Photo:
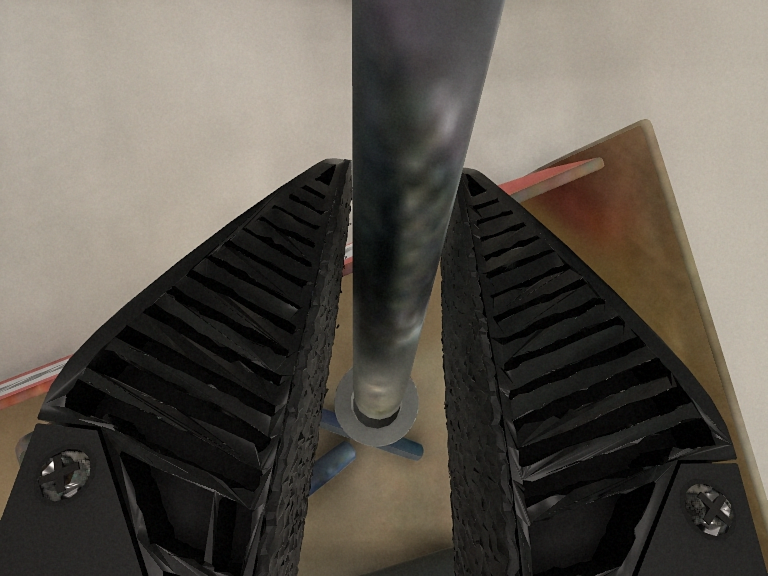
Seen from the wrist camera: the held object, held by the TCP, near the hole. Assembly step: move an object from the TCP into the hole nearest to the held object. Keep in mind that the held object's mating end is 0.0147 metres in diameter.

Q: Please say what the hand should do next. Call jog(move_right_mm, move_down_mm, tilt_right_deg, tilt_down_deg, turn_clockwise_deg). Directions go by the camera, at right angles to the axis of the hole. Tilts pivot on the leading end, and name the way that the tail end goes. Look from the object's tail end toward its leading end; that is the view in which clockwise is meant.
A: jog(-0.4, 0.4, -3, 17, 0)
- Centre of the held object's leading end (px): x=378, y=397
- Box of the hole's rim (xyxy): [351, 375, 402, 428]
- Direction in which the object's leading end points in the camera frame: [-0.06, 0.59, 0.81]
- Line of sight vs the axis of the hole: 4 degrees

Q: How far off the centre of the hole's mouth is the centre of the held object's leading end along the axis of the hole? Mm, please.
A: Hard to tell from nearly end-on: probably 5 to 19 mm. A look from the side would help.
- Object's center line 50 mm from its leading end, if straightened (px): x=378, y=375
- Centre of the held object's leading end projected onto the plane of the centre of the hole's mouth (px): x=378, y=400
